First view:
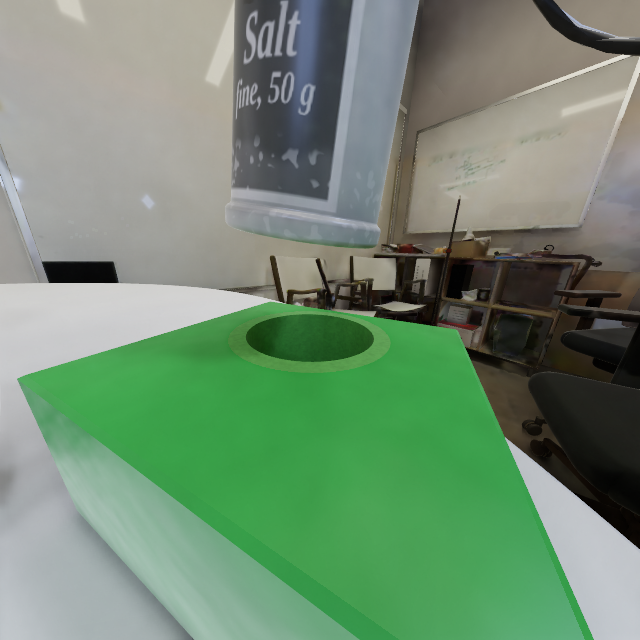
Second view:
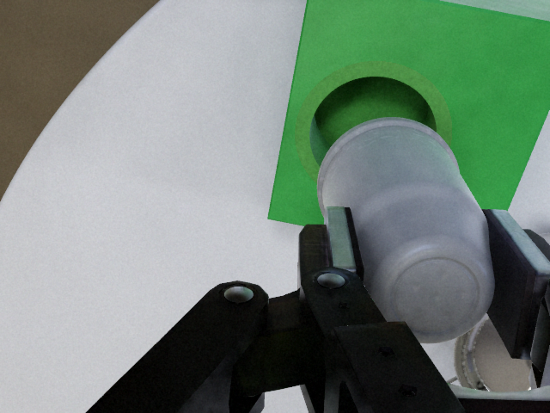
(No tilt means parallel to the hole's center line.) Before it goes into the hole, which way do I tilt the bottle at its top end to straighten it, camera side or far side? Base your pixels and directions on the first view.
Far side
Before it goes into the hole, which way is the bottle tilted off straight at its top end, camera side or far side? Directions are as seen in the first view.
Camera side
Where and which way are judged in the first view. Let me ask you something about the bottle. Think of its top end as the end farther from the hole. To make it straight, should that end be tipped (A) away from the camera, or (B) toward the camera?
A
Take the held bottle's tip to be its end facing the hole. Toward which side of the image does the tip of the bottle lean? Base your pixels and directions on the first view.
Left
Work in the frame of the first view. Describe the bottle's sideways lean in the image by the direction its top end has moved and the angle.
Right, 6°
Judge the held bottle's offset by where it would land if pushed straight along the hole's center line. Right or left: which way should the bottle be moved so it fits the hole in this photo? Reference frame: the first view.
right
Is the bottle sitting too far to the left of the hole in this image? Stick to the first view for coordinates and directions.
Yes
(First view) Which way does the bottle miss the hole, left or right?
left
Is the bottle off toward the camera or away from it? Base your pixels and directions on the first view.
toward
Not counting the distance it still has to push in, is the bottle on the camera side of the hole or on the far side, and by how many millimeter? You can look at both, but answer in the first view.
On the camera side, 3 mm.
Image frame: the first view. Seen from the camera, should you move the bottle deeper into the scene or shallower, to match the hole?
Deeper
